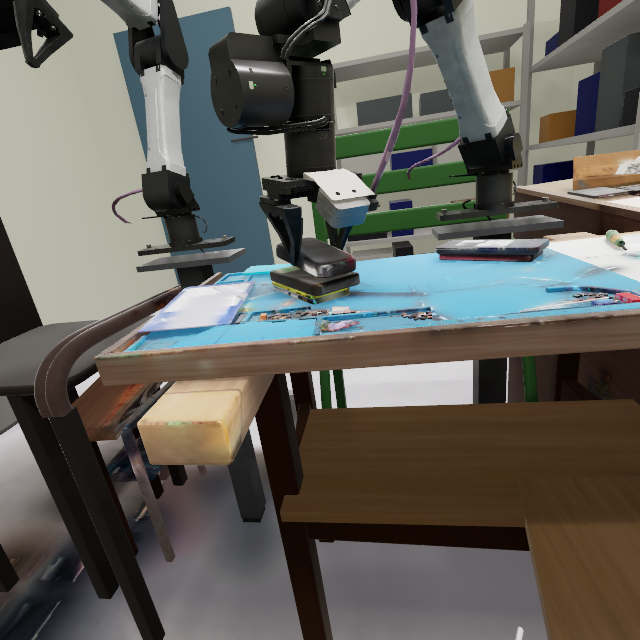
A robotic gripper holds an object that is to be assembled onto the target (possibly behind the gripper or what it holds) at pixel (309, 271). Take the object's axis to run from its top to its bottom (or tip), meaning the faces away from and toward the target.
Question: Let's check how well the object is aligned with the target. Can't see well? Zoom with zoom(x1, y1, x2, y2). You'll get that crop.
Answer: zoom(230, 150, 400, 320)
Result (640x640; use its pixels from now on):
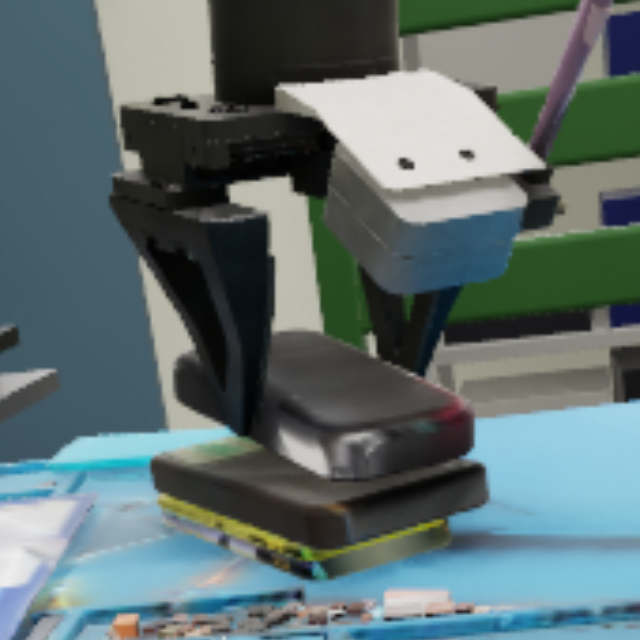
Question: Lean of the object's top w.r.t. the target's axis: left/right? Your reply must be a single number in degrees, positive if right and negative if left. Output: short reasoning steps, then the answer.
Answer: Bottom at (315, 422)
10 mm back along its center line: (314, 393)
If it were straight, that would be at (311, 393)
The difference has a component of 2.6 px right
At about 2.96 px/mm, that's 2.6 / 2.96 = 0.9 mm
Its top leans asin(0.9 / 10) = 5° that way, so its bottom points left
Answer: 5
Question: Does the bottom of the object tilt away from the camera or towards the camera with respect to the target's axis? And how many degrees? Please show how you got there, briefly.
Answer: If it were straight, the object would be seen about 79° from end-on
It's seen about 71° from end-on
Its top leans 79 - 71 = 8° towards the camera, so its bottom points away from the camera
Answer: 8 degrees away
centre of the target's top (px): (301, 457)
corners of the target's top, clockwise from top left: (141, 454), (287, 419), (488, 461), (319, 507)
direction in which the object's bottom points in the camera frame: [0.03, 0.89, 0.46]
